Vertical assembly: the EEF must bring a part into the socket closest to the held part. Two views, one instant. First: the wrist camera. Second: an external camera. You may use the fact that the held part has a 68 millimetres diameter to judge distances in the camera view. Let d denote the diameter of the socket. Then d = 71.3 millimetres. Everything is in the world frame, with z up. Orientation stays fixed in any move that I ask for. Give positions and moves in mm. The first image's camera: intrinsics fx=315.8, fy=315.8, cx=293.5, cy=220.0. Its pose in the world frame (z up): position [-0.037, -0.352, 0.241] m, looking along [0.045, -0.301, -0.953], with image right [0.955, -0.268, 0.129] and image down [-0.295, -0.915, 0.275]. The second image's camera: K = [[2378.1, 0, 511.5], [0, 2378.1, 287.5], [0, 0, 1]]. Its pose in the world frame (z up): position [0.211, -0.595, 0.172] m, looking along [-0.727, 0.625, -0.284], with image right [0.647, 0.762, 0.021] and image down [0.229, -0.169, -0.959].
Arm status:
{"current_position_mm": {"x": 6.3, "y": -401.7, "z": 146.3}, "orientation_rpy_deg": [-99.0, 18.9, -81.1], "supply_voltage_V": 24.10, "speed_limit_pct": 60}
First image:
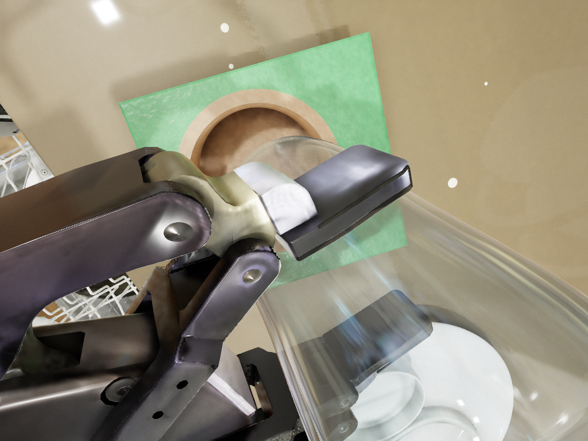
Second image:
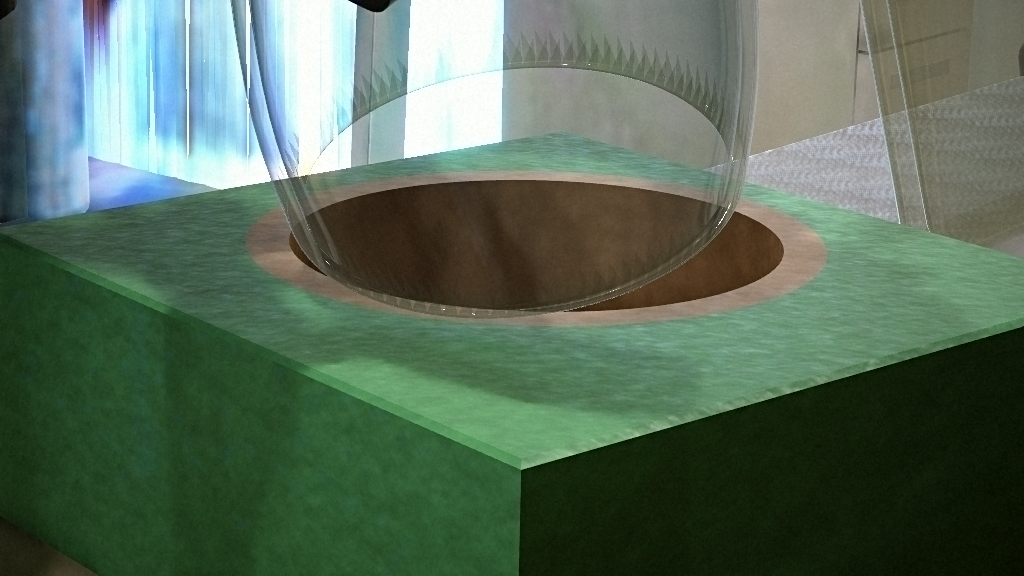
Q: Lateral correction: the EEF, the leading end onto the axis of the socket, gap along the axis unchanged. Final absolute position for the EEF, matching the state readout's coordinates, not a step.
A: {"x": -3.2, "y": -389.3, "z": 146.3}
